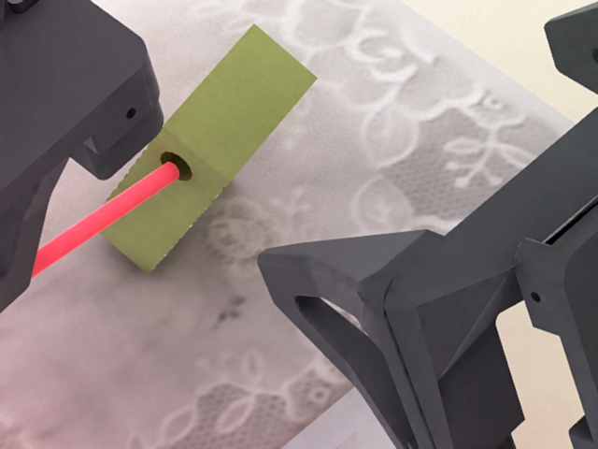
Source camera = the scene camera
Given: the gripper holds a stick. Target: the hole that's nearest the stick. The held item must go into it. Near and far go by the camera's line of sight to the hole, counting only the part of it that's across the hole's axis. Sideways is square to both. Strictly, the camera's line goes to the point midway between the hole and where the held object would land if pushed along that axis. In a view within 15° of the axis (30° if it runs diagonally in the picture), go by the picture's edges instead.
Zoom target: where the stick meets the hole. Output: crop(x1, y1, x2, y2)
crop(90, 120, 230, 260)
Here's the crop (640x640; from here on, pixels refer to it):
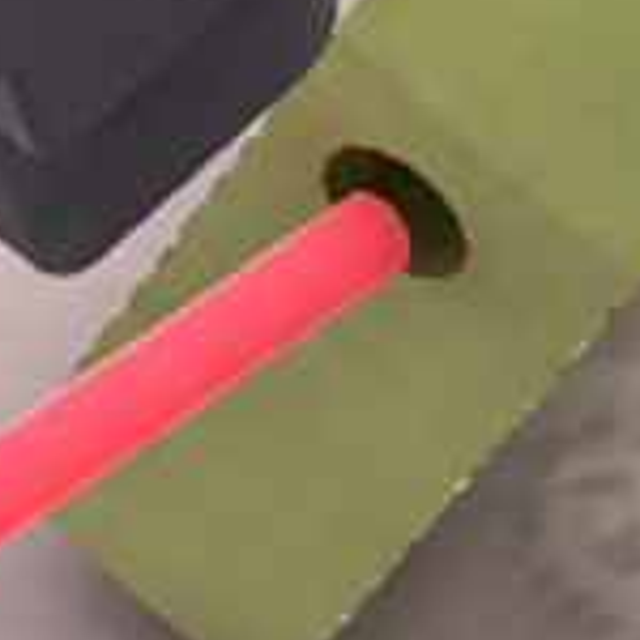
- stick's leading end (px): (384, 226)
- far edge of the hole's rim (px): (364, 247)
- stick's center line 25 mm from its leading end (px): (38, 461)
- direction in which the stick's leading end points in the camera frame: [0.70, -0.51, 0.50]
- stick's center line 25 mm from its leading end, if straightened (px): (118, 532)
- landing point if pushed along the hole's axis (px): (398, 210)
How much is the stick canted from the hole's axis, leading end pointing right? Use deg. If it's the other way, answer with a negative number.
+13
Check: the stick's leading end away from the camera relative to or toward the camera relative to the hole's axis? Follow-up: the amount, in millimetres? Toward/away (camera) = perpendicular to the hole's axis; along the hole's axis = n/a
toward, 0.4 mm
